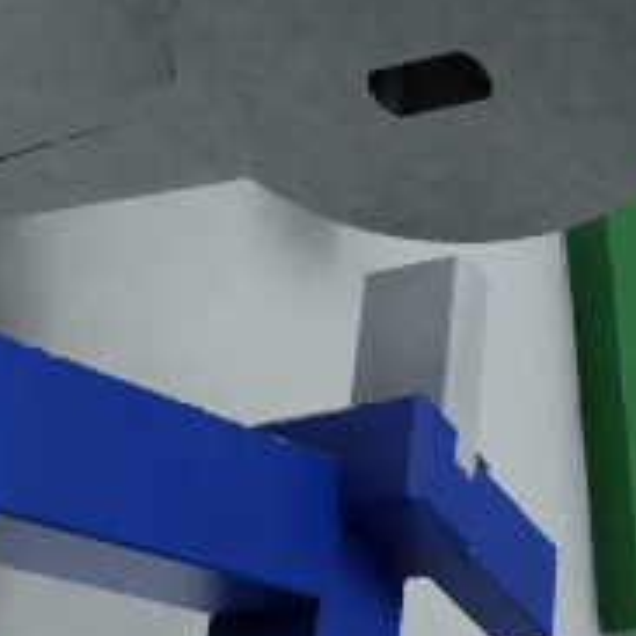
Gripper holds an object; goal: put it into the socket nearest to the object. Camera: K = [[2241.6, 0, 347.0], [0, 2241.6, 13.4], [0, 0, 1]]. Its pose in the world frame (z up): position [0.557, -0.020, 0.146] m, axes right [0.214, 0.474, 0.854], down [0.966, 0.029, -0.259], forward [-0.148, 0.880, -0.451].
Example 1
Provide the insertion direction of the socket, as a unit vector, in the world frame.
[-0.78, 0.63, 0.00]
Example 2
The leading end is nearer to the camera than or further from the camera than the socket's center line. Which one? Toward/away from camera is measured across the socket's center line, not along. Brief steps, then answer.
Leading end at (427, 280), socket at (429, 84)
Gap along the axis ≈ 20.1 mm
Pushed straight in, it lands at (450, 98)
Its miss has a component of 10.6 px further from the camera
Scale that way ≈ 7.2 px/mm
Offset = 10.6 / 7.2 = 1.5 mm
Final answer: Further
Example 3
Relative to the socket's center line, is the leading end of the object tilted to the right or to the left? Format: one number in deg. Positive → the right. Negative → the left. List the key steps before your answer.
Leading end at (427, 280)
20 mm back along its center line: (405, 495)
If it were straight, that would be at (400, 489)
The difference has a component of 6.5 px to the right
At about 12.84 px/mm, that's 6.5 / 12.84 = 0.5 mm
Its back end leans asin(0.5 / 20) = 1° that way, so its leading end points to the left
Final answer: -1
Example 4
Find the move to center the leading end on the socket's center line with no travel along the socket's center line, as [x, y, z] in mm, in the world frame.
[-1.5, -1.8, -0.9]
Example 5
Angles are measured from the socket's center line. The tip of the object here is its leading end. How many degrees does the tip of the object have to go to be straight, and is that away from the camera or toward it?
2°, away from the camera
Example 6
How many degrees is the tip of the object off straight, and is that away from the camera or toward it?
2°, toward the camera
